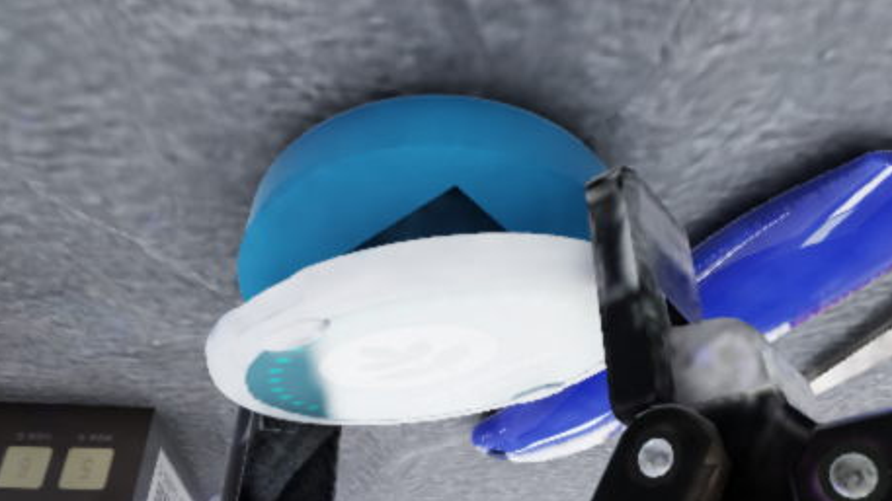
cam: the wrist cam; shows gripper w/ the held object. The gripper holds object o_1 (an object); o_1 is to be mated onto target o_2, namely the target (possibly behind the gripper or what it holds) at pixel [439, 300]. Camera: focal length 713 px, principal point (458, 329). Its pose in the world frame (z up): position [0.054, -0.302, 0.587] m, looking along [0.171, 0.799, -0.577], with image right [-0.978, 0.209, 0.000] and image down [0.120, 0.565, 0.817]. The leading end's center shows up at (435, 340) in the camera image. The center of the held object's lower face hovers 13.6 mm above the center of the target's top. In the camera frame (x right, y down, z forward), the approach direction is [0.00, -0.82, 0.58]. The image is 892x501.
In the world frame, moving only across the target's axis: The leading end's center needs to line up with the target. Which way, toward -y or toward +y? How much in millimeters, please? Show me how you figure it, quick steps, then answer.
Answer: Move to the right ≈ 0.6 mm, along [-0.97, 0.24, 0.00]
Move further from the camera ≈ 6.1 mm, along [0.24, 0.97, 0.00]
y: 0.6 × 0.24 + 6.1 × 0.97 = 6.1 mm
=> 6.1 mm +y
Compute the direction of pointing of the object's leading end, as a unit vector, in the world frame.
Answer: [0.10, -0.27, -0.96]
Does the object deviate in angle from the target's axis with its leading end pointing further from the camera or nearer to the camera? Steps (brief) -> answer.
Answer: If it were straight, the object would be seen about 56° from end-on
It's seen about 70° from end-on
Its back end leans 70 - 56 = 14° further from the camera, so its leading end points nearer to the camera
=> Nearer
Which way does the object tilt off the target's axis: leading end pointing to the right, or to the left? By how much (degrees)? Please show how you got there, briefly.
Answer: Leading end at (435, 340)
10 mm back along its center line: (443, 393)
If it were straight, that would be at (434, 388)
The difference has a component of 9.2 px to the right
At about 5.77 px/mm, that's 9.2 / 5.77 = 1.6 mm
Its back end leans asin(1.6 / 10) = 9° that way, so its leading end points to the left
=> 9 deg left
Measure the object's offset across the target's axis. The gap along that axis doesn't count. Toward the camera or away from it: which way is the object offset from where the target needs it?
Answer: Toward
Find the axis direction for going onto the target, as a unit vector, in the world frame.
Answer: [0.00, 0.00, -1.00]
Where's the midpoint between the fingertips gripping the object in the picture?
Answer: (439, 267)
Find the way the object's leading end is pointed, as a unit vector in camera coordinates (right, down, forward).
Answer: [-0.15, -0.92, 0.36]
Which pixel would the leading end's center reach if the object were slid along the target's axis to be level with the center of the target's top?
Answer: (436, 281)
